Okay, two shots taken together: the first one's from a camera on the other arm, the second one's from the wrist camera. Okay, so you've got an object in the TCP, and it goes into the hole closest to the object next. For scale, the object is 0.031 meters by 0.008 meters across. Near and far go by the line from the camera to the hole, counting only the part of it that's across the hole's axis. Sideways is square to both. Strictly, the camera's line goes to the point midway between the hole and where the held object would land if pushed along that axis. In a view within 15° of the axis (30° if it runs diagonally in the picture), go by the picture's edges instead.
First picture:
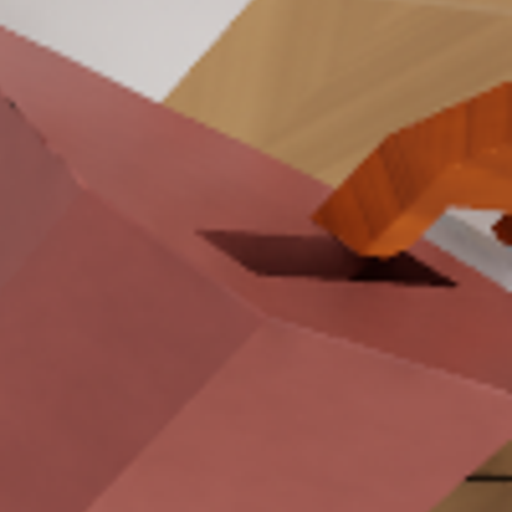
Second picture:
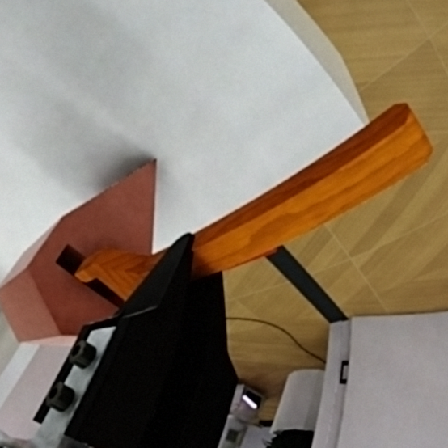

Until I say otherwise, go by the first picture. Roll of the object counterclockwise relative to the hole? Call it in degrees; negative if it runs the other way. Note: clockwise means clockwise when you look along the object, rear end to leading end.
-4

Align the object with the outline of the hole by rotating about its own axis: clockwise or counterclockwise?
counterclockwise

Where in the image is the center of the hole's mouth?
(324, 258)

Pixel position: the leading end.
(439, 248)

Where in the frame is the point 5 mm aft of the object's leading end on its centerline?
(466, 222)

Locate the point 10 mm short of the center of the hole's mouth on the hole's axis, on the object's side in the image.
(372, 207)

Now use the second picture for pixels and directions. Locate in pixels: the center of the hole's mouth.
(94, 277)

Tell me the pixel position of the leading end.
(109, 292)

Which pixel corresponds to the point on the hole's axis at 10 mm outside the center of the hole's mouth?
(106, 270)

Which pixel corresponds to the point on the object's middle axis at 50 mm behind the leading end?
(201, 254)

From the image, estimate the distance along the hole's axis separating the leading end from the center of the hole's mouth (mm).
8 mm

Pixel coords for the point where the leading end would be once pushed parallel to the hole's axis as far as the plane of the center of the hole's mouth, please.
(100, 296)

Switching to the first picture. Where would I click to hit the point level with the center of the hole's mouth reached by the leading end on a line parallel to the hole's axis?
(401, 286)

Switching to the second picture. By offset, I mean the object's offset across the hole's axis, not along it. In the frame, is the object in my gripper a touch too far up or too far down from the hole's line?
down

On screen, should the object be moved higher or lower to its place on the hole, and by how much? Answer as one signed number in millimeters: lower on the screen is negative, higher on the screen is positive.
+8 mm
